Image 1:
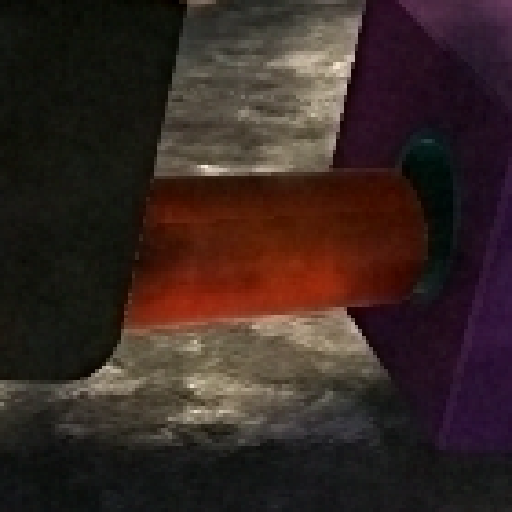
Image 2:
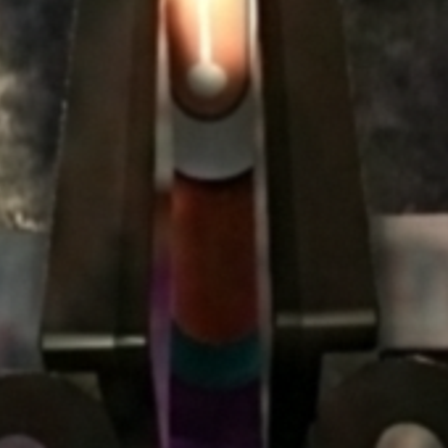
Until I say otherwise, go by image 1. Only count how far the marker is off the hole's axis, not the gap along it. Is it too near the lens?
No
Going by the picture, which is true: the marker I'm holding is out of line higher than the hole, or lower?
lower
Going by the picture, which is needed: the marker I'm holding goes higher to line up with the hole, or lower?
higher
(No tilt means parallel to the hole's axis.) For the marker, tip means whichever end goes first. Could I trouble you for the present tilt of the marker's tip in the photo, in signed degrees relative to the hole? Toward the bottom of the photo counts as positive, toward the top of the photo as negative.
-6.4°
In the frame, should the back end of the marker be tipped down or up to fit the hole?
up
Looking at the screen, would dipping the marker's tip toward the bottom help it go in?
Yes
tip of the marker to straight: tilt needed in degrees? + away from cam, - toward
-8.8°
